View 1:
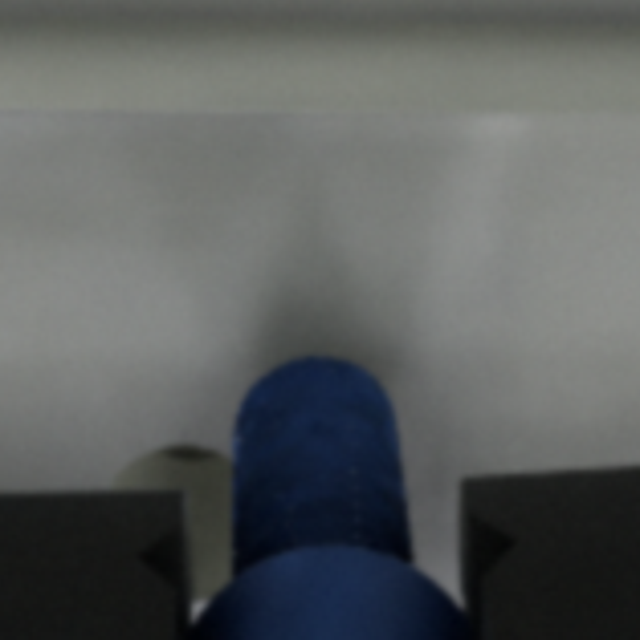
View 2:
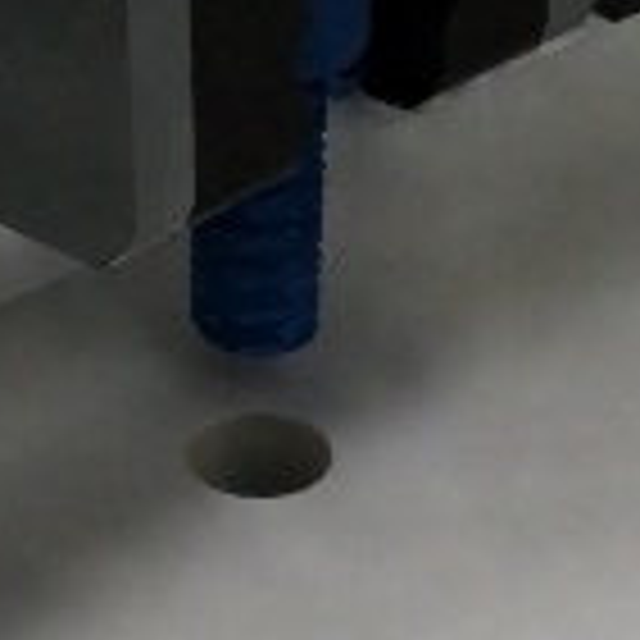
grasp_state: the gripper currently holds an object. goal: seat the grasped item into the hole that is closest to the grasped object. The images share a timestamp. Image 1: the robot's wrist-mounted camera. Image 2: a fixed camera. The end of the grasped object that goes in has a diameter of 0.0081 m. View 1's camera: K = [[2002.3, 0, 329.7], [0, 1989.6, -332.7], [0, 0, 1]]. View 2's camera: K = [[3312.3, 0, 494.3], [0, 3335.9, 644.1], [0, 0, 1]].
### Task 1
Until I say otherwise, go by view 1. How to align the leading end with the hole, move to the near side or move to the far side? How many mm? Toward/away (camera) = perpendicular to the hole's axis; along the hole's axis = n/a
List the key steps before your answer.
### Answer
View 1: leading end at [314, 425], hole at [183, 526]
View 2: leading end at [254, 321], hole at [258, 452]
Let g be the gap along the axis, d the offset away from view 1's camera, and s the offset to the right in view 1
s ≈ 6.7 mm
In view 1 it looks -5.0 mm out along the axis: 0.55 g + 0.84 d - 0.04 s = -5.0
In view 2 it looks 8.2 mm out along the axis: 0.82 g - 0.42 d + 0.4 s = 8.2
Solving: g = 2.9 mm, d = -7.5 mm
=> Far side, 7.5 mm
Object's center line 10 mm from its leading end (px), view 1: [321, 541]
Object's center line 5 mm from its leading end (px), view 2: [255, 253]
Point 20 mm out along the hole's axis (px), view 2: [265, 168]
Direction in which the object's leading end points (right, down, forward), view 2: [-0.06, 0.79, 0.61]
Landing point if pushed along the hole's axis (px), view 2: [253, 360]
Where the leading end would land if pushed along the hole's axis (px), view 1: [313, 395]
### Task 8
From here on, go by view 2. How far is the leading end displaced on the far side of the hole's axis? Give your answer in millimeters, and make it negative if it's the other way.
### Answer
10.1
